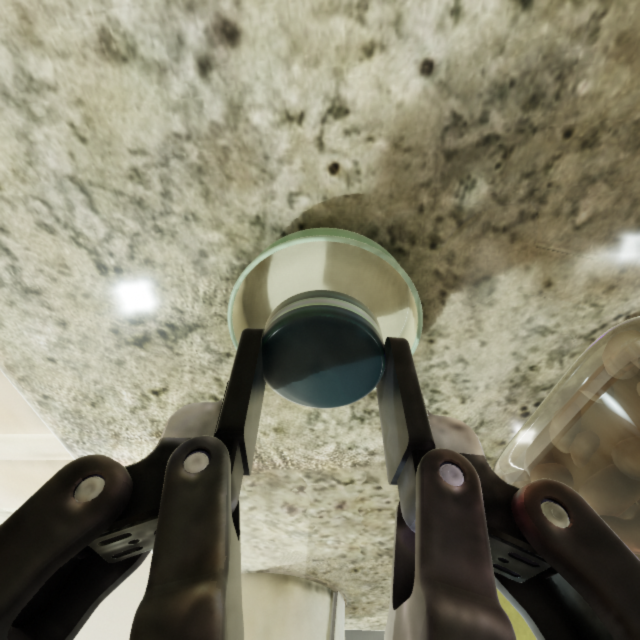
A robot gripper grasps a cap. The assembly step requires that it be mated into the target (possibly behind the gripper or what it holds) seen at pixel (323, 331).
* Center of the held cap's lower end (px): [322, 340]
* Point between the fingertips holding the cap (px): [322, 351]
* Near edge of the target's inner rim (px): [329, 241]
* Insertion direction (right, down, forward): [0.04, -0.54, 0.84]
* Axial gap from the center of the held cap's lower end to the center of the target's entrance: 10.5 mm
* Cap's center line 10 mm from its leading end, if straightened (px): [321, 359]
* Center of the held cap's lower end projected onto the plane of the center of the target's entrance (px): [323, 323]
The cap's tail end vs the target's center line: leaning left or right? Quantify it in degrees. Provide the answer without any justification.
0°
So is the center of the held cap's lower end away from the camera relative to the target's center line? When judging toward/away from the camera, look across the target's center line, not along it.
No
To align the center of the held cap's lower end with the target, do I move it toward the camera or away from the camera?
Away
